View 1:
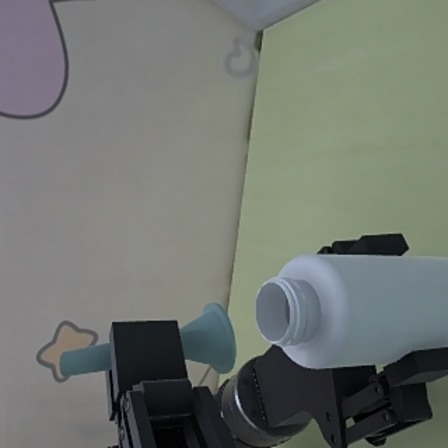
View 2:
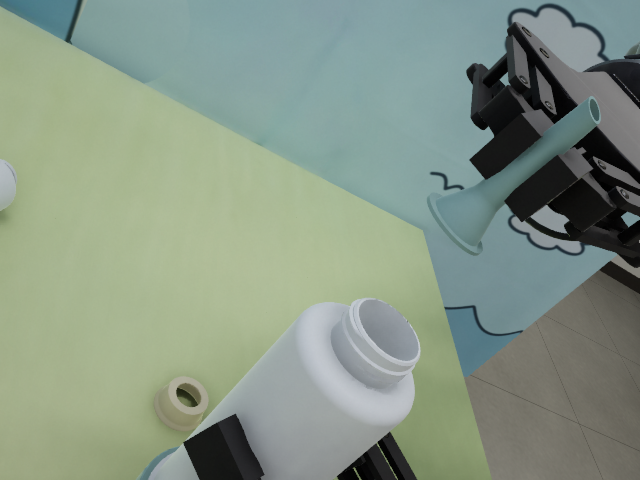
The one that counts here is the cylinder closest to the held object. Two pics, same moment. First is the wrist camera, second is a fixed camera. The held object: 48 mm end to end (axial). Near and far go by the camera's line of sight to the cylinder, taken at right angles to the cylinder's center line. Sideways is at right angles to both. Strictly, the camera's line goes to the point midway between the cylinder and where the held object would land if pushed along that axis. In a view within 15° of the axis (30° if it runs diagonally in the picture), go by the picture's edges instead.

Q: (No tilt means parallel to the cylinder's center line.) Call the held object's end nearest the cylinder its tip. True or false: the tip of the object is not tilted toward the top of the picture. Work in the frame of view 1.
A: False

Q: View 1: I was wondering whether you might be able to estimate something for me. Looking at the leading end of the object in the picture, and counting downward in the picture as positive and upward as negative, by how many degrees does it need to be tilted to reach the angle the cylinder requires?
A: +7°

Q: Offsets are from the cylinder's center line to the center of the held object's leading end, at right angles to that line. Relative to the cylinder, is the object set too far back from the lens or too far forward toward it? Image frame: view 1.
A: Too far forward toward the lens, 15.1 mm.

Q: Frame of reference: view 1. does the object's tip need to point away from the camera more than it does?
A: yes

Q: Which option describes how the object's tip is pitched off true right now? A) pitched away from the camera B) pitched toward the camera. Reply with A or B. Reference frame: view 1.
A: B

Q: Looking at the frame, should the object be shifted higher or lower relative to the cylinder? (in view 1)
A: Higher

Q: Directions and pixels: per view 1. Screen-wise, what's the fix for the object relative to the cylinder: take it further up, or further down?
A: Take it further up on the screen.

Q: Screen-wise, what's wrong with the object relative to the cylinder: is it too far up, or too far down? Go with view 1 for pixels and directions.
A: It's too far down on the screen.
